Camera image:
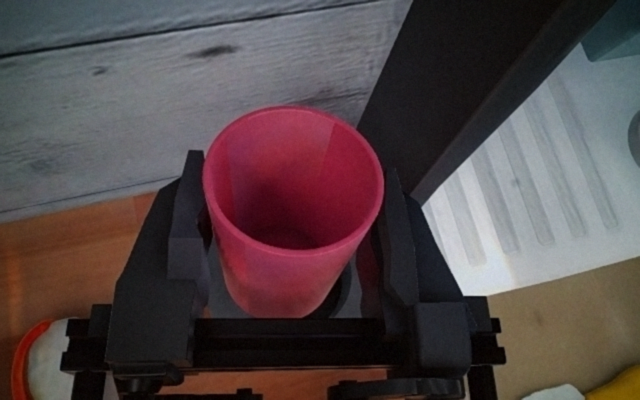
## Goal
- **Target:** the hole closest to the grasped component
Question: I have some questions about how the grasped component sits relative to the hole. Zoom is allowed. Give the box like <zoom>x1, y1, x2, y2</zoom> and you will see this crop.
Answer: <zoom>80, 70, 410, 400</zoom>
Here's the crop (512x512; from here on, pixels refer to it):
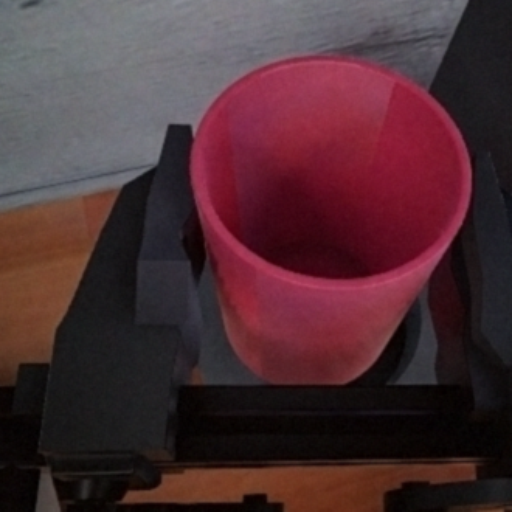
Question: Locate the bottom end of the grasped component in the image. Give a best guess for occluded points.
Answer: (308, 312)
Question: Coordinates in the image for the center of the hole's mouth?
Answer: (334, 317)
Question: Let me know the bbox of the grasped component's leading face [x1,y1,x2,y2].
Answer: [223, 239, 390, 393]
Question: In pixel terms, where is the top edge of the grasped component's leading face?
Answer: (308, 239)
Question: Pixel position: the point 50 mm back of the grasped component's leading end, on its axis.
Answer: (331, 178)
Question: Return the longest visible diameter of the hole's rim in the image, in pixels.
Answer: 176 px
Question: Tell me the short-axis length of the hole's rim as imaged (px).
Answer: 174 px
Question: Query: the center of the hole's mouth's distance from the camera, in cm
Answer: 19.1 cm
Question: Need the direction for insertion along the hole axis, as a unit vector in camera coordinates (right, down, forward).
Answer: [-0.11, 0.27, 0.96]
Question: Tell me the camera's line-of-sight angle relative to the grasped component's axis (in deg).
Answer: 24°
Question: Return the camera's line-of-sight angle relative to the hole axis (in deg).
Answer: 8°
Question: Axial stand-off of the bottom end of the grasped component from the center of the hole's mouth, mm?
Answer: Can't tell exactly when looking along the axis: probably 16 to 36 mm. A side view would help.
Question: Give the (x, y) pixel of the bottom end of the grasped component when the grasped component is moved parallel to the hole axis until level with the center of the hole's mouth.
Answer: (304, 326)
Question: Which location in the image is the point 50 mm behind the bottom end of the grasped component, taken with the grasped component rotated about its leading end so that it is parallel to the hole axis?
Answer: (320, 265)
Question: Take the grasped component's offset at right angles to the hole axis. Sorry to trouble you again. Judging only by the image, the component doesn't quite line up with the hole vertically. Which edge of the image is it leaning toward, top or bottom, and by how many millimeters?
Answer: Bottom, 2.4 mm
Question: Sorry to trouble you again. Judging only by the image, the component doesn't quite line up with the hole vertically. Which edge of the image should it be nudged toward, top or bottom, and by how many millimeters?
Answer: Top, 2.4 mm
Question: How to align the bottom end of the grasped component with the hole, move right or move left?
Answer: right
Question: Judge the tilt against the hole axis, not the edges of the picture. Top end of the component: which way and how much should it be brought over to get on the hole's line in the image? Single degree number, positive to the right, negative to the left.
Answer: -2°
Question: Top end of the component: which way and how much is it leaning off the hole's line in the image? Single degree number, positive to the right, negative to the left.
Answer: 2°
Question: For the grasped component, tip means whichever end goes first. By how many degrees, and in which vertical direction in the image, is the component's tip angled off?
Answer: 16° down
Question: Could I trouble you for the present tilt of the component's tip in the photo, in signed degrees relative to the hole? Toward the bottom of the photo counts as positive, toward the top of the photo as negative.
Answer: +16°
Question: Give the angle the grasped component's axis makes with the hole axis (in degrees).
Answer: 16°
